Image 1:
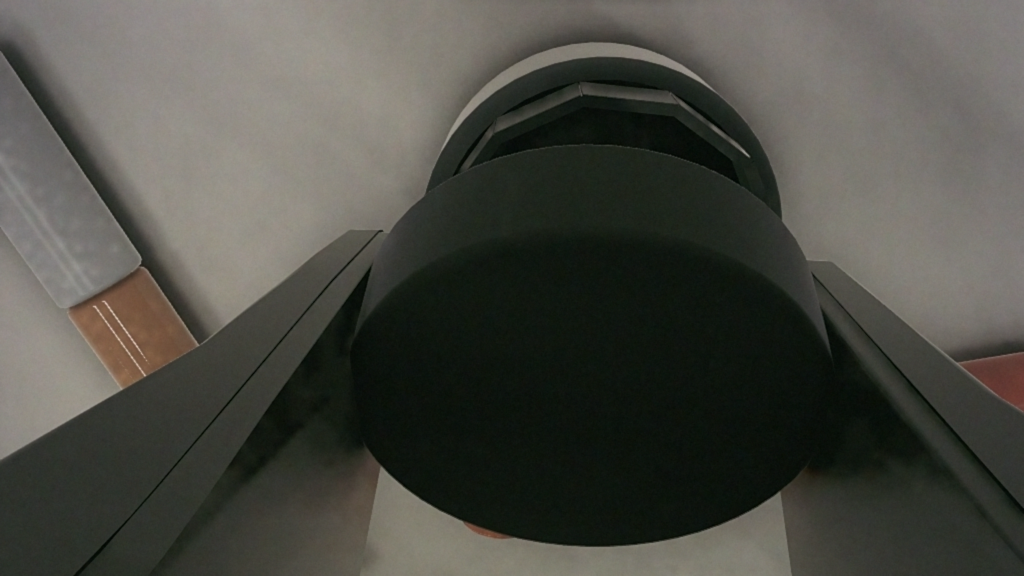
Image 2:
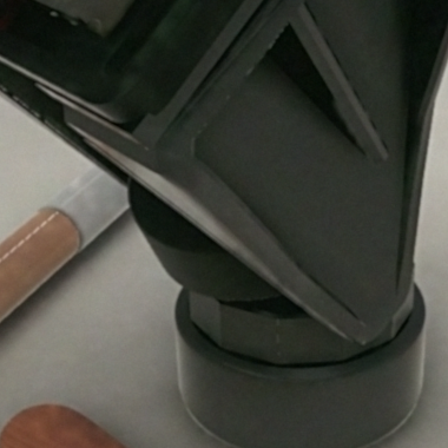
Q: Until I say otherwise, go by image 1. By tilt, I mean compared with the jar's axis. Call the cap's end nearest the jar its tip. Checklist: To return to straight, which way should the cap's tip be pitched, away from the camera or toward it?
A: The tip should be pitched 22° away from the camera.

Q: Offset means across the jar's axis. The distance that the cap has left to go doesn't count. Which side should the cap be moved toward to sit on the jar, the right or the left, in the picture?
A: right

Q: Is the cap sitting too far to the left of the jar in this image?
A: Yes

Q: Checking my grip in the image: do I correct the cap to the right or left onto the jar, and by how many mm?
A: Right, 3.1 mm

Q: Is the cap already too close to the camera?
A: No

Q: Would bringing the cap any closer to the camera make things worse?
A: No

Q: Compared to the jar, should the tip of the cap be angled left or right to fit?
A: Left.
